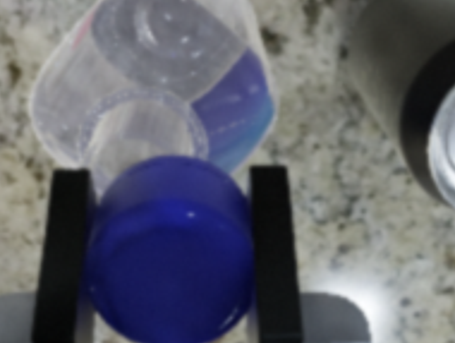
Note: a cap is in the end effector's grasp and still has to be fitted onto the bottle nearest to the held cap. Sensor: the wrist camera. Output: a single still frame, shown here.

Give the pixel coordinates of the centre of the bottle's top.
[133, 184]

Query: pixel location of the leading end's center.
[174, 227]

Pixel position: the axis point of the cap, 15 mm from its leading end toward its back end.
[171, 266]

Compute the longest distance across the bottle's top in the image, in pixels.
113

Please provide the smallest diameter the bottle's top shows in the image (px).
102

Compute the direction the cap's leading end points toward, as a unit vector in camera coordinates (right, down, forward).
[0.06, -0.40, 0.92]

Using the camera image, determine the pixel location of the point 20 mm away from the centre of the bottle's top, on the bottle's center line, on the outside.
[123, 227]

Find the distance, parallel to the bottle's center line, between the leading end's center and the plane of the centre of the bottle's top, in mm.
18.4 mm

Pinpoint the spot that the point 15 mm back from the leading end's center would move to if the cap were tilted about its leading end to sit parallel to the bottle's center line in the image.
[169, 267]

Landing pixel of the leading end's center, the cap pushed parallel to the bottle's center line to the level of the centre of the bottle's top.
[178, 187]

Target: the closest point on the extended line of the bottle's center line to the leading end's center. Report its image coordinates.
[123, 223]
